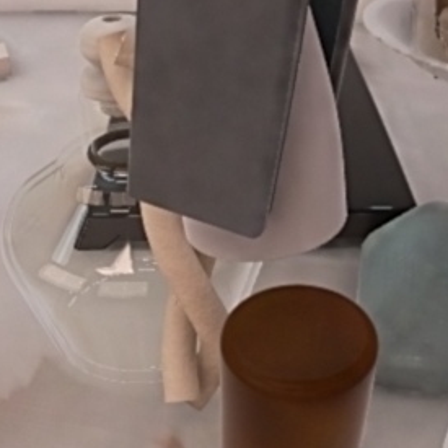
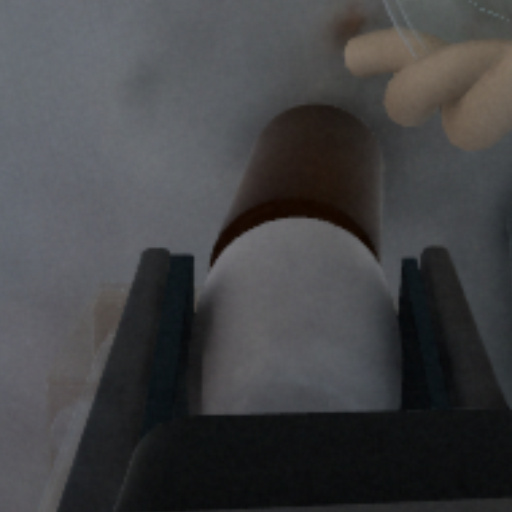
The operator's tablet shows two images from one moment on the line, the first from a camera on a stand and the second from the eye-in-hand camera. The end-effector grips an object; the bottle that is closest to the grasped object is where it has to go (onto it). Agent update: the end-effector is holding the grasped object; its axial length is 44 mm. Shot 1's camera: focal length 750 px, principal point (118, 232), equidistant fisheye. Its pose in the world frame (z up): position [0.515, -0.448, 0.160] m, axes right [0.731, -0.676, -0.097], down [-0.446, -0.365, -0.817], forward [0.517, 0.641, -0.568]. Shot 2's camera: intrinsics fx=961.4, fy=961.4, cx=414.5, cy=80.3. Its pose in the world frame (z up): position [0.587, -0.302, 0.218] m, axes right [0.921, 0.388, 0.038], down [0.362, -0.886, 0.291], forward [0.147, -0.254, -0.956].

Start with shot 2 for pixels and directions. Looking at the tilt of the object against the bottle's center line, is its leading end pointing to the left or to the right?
left

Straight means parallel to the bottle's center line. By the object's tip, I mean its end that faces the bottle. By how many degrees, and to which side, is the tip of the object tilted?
3° to the left

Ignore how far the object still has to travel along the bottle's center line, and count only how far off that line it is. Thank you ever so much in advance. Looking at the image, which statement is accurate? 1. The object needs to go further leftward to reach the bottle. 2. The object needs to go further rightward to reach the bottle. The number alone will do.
1

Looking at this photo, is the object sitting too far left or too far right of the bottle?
It's sitting too far right.

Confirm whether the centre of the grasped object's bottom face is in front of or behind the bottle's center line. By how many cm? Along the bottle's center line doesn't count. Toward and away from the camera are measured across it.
in front, 0.8 cm

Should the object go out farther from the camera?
Yes

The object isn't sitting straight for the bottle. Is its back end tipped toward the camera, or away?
Toward

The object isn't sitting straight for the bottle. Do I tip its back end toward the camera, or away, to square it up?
Away

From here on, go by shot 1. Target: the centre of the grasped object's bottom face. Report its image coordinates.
(265, 221)

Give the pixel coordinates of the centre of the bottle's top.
(300, 328)

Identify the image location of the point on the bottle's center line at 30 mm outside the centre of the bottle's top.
(309, 197)

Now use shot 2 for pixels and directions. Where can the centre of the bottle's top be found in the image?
(295, 285)

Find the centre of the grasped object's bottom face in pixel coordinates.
(296, 307)

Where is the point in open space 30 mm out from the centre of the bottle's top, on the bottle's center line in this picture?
(279, 382)

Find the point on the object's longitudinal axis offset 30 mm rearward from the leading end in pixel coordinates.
(295, 393)

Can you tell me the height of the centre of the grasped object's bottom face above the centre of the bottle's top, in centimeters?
2.2 cm

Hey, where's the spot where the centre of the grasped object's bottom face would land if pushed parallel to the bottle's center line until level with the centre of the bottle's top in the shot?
(306, 244)

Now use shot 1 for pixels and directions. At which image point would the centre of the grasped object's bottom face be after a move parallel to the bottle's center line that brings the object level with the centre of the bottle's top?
(263, 313)

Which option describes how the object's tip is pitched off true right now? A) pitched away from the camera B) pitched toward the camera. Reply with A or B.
B

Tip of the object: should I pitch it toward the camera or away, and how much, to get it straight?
Away, 7°
